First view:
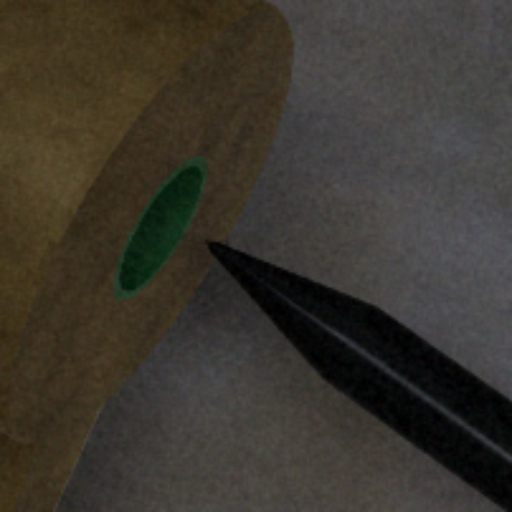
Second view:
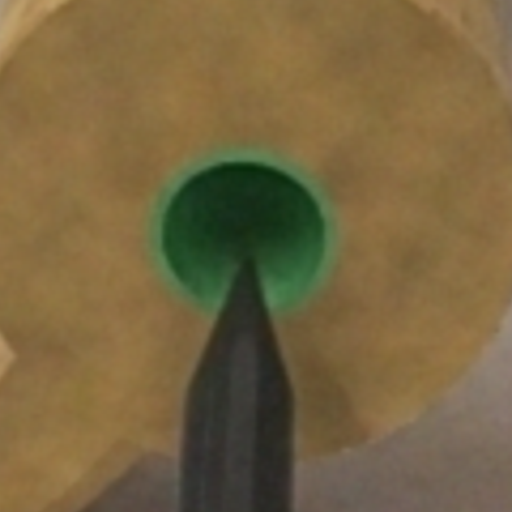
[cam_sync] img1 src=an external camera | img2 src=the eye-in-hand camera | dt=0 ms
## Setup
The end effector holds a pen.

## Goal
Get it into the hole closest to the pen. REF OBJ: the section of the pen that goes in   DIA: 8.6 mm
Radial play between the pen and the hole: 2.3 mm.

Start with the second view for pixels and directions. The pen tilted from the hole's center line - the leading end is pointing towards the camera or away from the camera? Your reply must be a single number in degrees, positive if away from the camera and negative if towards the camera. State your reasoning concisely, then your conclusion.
If it were straight, the pen would be seen about 31° from end-on
It's seen about 42° from end-on
Its tail end leans 42 - 31 = 11° away from the camera, so its leading end points towards the camera
Final answer: -11
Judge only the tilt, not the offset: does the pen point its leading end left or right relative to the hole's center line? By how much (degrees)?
0°
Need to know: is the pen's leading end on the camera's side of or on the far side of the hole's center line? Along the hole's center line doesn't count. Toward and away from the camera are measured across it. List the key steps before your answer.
The second view: leading end at (247, 251), hole at (243, 238)
The first view: leading end at (206, 241), hole at (161, 228)
Let g be the gap along the axis, d the offset away from the second view's camera, and s the offset to the right in the second view
s ≈ 0.4 mm
In the second view it looks 1.0 mm out along the axis: 0.5 g + 0.86 d = 1.0
In the first view it looks 4.0 mm out along the axis: 0.96 g + 0.25 d + 0.13 s = 4.0
Solving: g = 4.5 mm, d = -1.4 mm
Final answer: camera's side
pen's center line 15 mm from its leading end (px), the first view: (340, 336)
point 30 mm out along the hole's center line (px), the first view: (442, 391)
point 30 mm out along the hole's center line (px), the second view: (231, 469)
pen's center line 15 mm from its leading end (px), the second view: (240, 395)
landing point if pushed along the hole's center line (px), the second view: (249, 221)
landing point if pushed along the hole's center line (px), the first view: (164, 217)
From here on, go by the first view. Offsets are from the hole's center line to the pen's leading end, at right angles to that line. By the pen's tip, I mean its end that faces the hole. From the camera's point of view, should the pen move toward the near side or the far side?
Toward the far side.
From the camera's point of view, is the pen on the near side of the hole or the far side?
The near side.
